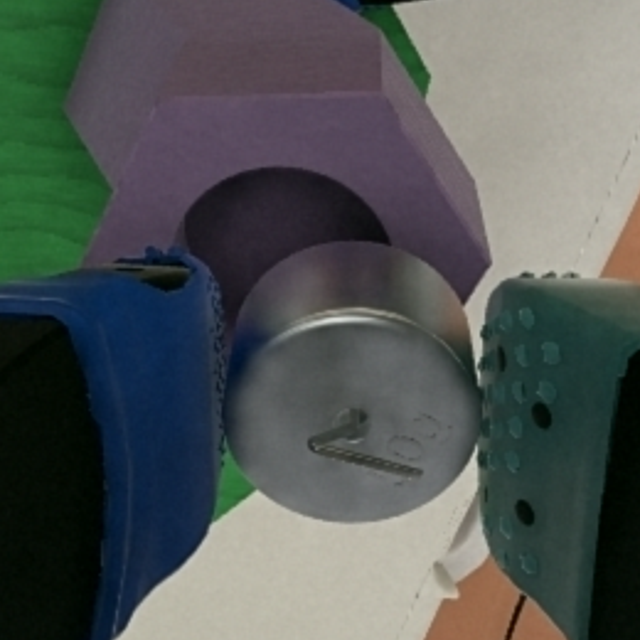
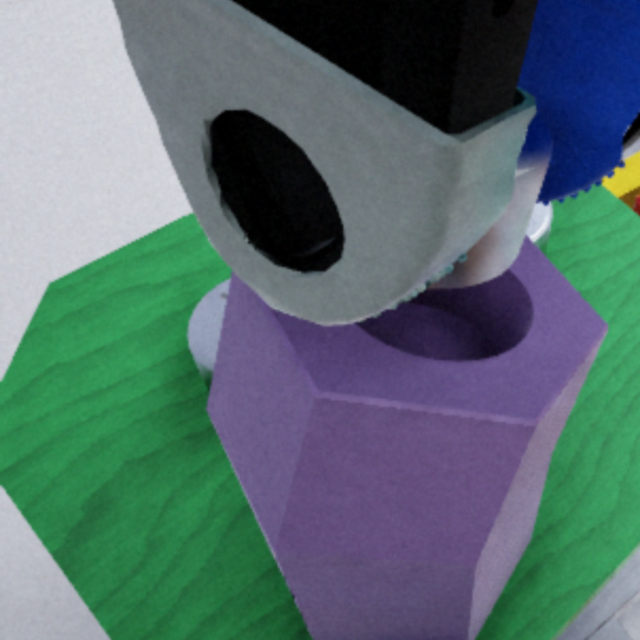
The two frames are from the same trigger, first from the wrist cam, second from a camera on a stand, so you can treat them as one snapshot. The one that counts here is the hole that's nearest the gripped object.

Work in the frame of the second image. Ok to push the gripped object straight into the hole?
No. Move the gripped object 5.2 mm right and 6.4 mm away from the camera. Then slide it straight in.
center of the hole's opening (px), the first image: [282, 272]
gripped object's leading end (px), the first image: [352, 343]
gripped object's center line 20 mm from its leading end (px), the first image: [352, 457]
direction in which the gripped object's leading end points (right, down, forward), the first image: [-0.02, -0.49, 0.87]
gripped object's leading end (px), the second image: [412, 224]
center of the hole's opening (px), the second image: [438, 292]
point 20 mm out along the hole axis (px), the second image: [480, 161]
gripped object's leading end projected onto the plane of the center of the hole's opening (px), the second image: [386, 312]
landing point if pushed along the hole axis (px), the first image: [353, 288]

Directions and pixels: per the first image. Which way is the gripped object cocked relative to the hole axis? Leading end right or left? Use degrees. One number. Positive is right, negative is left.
-1

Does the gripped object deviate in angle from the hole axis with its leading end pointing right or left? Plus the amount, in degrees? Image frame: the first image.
left, 1°

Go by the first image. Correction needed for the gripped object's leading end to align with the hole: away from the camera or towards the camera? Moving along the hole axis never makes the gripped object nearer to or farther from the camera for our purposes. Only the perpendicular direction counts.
towards

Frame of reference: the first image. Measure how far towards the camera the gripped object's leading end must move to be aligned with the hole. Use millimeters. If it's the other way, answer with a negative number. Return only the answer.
1.3
